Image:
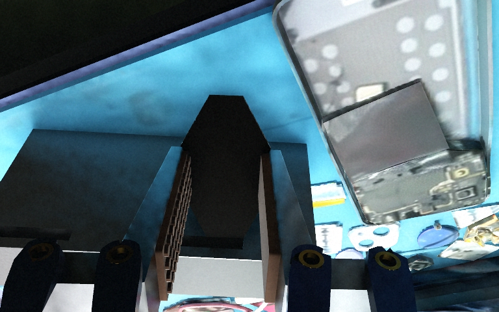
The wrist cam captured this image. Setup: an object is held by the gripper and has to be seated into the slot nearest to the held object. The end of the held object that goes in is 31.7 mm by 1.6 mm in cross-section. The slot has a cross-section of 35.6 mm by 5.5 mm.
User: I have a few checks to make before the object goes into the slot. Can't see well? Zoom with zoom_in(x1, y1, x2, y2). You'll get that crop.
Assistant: zoom_in(80, 60, 320, 300)
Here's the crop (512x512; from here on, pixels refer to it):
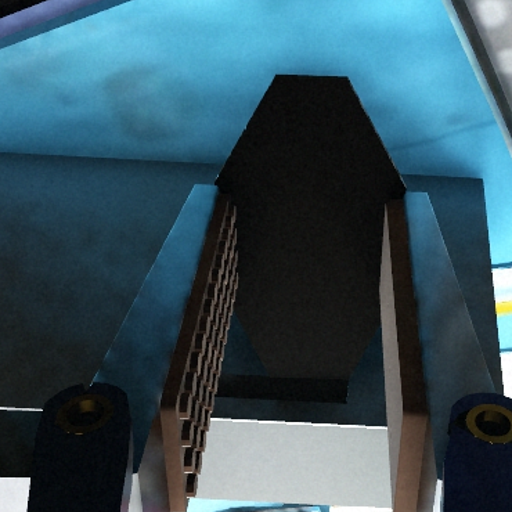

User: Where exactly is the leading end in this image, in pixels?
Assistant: (309, 375)

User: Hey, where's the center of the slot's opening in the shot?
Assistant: (261, 387)

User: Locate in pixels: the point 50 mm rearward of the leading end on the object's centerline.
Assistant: (310, 153)

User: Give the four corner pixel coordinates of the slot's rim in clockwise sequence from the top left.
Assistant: (178, 371), (348, 380), (347, 403), (173, 394)

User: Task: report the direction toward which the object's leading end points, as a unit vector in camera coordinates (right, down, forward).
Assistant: [-0.04, 0.88, 0.48]

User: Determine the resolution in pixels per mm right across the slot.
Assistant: 4.9

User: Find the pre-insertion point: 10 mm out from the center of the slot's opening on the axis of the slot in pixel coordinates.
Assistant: (259, 361)

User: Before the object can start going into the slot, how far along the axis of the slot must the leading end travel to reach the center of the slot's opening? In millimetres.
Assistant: 4.2 mm

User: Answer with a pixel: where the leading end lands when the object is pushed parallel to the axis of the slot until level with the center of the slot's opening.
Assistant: (309, 386)

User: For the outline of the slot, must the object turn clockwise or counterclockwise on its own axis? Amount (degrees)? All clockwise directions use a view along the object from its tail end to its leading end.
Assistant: clockwise, 1°

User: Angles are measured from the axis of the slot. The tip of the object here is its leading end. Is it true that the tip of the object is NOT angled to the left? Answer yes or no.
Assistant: no

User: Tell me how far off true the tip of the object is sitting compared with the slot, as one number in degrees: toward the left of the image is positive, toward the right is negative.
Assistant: 2°

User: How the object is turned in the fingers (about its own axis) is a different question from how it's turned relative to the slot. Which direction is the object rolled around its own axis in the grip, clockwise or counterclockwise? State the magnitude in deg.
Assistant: clockwise, 1°

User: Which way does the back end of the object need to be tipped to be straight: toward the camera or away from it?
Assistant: The back end needs to be tipped toward the camera.

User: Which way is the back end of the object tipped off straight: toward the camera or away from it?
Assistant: The back end is tipped away from the camera.

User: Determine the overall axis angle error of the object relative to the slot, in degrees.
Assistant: 18°
